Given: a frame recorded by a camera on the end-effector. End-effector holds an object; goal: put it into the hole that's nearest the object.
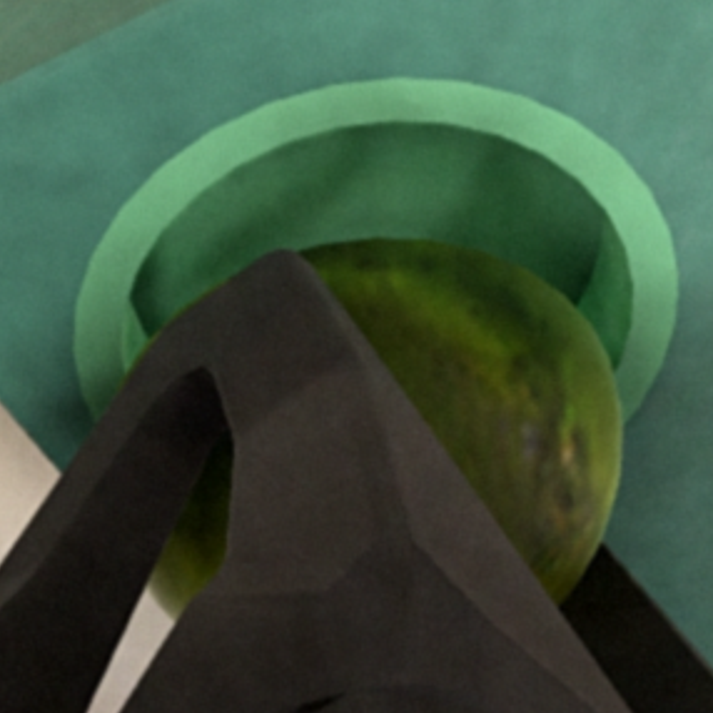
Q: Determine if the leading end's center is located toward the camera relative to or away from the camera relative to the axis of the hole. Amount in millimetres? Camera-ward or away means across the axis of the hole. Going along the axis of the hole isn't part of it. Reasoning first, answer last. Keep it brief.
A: Leading end at (364, 442), hole at (381, 336)
Gap along the axis ≈ 7.4 mm
Pushed straight in, it lands at (356, 390)
Its miss has a component of 49.5 px away from the camera
Scale that way ≈ 8.38 px/mm
Offset = 49.5 / 8.38 = 5.9 mm
Answer: Away, 5.9 mm
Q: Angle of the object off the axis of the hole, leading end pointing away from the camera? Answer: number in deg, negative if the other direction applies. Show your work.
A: If it were straight, the object would be seen about 42° from end-on
It's seen about 41° from end-on
Its back end leans 42 - 41 = 1° toward the camera, so its leading end points away from the camera
Answer: 1
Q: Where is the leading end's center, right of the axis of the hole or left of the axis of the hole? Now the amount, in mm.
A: Left, 3.0 mm
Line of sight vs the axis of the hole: 38 degrees
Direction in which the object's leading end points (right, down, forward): [-0.13, -0.59, 0.79]
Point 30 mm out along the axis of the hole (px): (421, 570)
